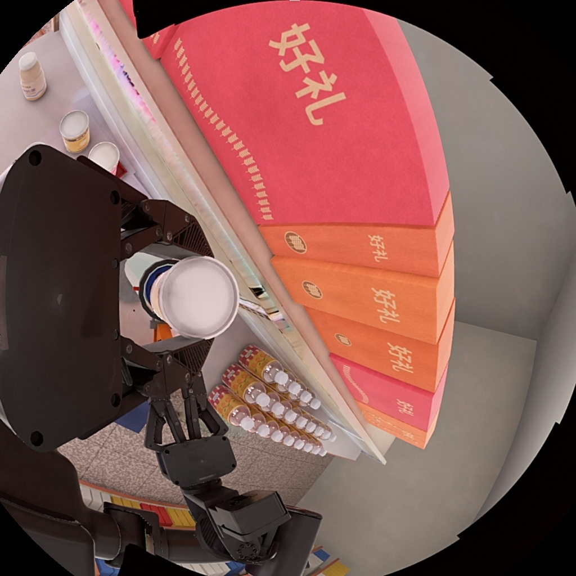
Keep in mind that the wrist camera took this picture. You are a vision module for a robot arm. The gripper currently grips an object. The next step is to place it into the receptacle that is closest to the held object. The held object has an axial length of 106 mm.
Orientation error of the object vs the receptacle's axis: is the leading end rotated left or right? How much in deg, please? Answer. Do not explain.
right, 5°

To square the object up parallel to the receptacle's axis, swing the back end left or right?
right

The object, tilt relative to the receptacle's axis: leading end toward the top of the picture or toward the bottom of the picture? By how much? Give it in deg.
down, 12°

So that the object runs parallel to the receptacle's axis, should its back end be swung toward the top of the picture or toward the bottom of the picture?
down

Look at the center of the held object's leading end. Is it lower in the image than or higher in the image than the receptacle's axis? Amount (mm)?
lower, 0.5 mm

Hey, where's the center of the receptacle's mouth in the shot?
[169, 291]

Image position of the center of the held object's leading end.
[176, 296]

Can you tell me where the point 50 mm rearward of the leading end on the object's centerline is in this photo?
[185, 297]

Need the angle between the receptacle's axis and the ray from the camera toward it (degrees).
18°

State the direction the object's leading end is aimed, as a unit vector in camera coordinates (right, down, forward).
[-0.58, 0.02, 0.81]

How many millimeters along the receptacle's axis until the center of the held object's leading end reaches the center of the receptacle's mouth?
Can't tell exactly at this size: about 5 to 37 mm. A closer look would help.

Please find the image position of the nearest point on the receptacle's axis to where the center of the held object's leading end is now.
[176, 296]
